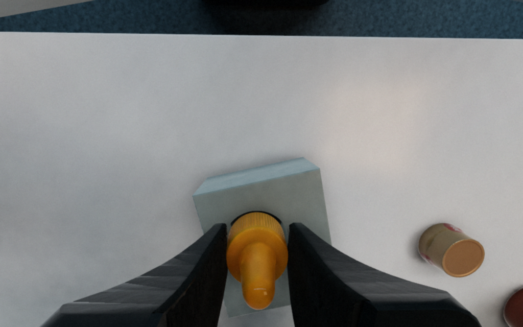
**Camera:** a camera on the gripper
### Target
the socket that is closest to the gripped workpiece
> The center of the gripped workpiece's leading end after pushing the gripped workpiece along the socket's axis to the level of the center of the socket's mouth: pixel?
(256, 234)
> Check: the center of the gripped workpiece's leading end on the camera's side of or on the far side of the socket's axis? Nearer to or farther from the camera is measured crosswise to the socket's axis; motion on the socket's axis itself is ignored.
camera's side
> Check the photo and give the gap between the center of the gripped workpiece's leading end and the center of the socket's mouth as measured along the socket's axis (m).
0.0042
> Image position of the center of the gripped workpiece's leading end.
(256, 238)
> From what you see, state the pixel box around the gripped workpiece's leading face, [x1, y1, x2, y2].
[228, 211, 283, 265]
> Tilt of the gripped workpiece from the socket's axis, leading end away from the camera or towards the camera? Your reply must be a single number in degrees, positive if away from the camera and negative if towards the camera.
7
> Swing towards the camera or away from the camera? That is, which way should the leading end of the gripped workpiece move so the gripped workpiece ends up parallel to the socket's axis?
towards
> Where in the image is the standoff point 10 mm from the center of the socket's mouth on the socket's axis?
(256, 251)
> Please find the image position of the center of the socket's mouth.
(256, 240)
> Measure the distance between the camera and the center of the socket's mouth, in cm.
12.7 cm
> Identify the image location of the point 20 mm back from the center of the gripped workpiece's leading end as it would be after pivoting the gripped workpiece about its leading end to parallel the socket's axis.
(257, 263)
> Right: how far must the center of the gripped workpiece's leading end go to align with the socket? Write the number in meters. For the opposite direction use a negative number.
0.0001
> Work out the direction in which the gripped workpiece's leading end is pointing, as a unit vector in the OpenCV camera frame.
[-0.04, -0.08, 1.00]
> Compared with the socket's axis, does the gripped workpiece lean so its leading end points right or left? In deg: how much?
0°
